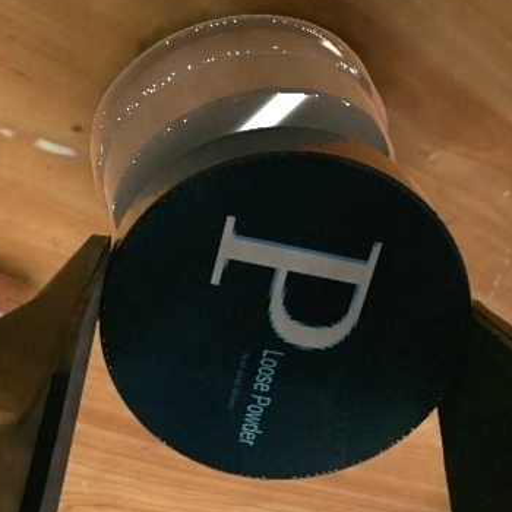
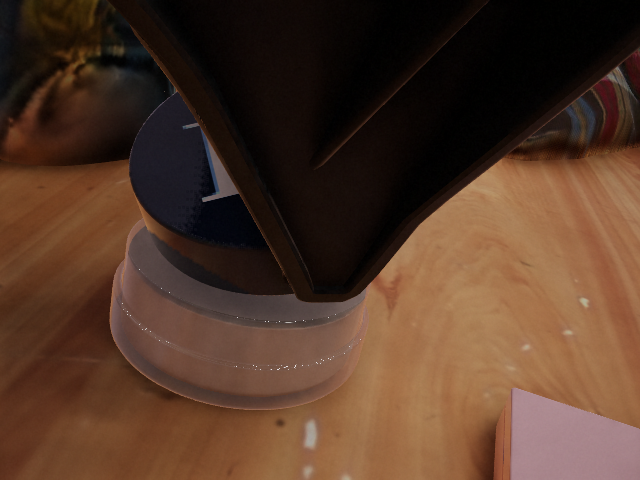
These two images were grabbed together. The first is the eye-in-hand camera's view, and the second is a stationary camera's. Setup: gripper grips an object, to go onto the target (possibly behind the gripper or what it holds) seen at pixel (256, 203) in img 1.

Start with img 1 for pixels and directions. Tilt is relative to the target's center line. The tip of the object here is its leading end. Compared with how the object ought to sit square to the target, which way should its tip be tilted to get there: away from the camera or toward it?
Toward it
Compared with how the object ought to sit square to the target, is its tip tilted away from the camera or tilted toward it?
Away from the camera
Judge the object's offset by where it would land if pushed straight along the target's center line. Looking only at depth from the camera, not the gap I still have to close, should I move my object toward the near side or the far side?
Toward the near side.
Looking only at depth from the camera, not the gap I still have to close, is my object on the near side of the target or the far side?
It's on the far side.
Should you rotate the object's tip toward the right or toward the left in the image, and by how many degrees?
Toward the left, 3°
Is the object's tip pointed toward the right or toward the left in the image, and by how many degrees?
Toward the right, 3°
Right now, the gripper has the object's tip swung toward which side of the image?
Right
